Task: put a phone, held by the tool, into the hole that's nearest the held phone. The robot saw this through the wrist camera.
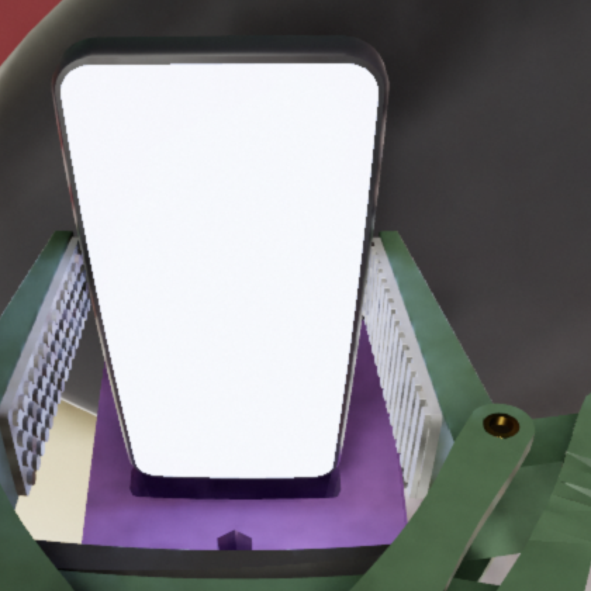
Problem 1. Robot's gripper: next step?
Swing the phone's rear end 7.9° nearer to the camera, pivoting on its leading end. Then guide it straight in.
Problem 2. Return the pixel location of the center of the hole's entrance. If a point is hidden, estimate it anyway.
(235, 482)
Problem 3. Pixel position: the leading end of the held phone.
(235, 471)
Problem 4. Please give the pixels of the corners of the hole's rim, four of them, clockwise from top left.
(132, 462), (339, 463), (341, 497), (129, 496)
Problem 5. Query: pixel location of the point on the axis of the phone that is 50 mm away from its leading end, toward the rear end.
(231, 388)
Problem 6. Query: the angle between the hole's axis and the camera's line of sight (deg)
21.1°
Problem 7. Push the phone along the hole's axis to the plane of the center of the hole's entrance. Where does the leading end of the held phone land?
(235, 482)
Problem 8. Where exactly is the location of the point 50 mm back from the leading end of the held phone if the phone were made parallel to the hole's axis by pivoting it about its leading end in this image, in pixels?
(231, 408)
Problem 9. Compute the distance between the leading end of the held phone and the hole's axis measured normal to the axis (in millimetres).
0.3 mm
